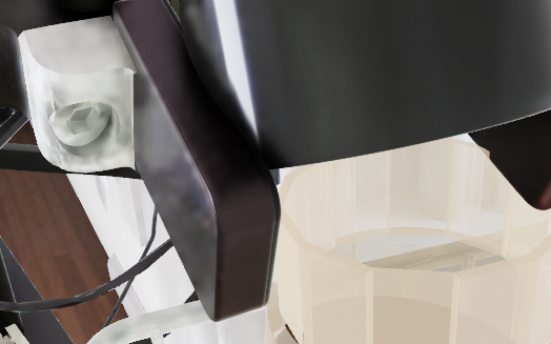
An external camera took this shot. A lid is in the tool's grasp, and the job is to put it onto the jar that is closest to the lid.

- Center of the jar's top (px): (415, 194)
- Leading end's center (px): (389, 128)
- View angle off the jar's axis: 60.7 degrees
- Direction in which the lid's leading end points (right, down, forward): [0.23, 0.96, 0.15]
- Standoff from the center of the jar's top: 11 mm
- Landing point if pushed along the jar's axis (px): (388, 205)
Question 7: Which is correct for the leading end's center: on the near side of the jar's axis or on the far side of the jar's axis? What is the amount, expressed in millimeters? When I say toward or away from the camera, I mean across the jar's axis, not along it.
Near side, 3 mm
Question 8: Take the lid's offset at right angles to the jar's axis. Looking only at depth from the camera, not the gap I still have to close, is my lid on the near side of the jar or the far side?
It's on the near side.
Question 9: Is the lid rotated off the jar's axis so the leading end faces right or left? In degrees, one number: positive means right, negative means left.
11.6
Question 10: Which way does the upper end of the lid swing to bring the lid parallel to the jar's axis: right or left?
Right
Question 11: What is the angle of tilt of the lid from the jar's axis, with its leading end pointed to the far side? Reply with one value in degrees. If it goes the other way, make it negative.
-18.5
